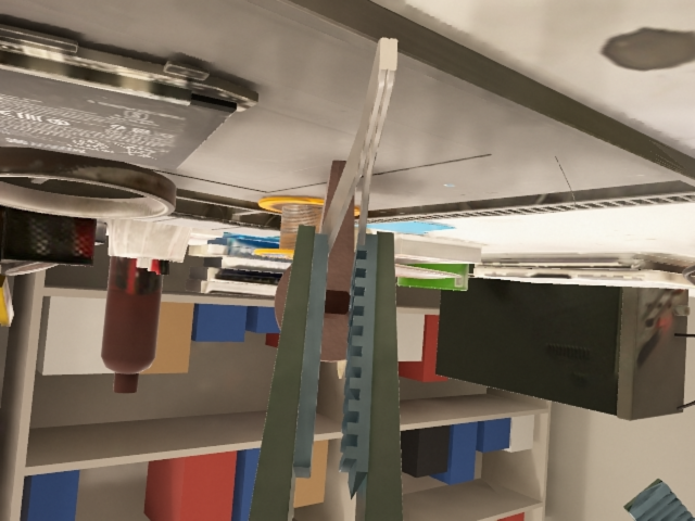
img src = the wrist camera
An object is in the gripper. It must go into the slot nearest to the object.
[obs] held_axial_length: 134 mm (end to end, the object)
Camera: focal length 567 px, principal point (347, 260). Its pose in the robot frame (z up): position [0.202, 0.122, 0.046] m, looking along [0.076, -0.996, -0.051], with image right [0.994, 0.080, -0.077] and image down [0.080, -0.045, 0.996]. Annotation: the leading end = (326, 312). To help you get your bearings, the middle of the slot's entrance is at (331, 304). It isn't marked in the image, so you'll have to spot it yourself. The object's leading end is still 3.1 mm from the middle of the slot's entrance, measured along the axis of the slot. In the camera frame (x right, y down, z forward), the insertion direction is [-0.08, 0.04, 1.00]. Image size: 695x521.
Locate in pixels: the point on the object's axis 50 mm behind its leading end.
(337, 268)
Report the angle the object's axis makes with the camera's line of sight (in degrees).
13°
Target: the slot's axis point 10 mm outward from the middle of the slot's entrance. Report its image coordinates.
(333, 305)
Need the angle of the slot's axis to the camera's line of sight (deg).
4°
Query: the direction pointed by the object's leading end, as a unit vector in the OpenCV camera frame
[-0.09, 0.31, 0.95]
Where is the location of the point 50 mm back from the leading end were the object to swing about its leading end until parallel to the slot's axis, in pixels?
(334, 321)
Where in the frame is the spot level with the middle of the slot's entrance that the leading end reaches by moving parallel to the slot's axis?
(326, 311)
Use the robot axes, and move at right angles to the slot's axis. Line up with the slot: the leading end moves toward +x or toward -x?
+x
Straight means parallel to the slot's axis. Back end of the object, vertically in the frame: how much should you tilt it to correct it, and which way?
16°, down
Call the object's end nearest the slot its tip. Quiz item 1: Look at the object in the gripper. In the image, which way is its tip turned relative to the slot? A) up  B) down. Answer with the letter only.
B
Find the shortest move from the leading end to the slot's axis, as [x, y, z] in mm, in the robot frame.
[1.8, 0.0, -2.7]
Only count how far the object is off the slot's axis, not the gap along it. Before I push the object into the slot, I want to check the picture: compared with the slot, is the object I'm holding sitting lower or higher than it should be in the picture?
lower
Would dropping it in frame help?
No
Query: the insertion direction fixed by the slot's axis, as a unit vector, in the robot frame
[0.00, -1.00, 0.00]
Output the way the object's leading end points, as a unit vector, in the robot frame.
[0.01, -0.96, 0.27]
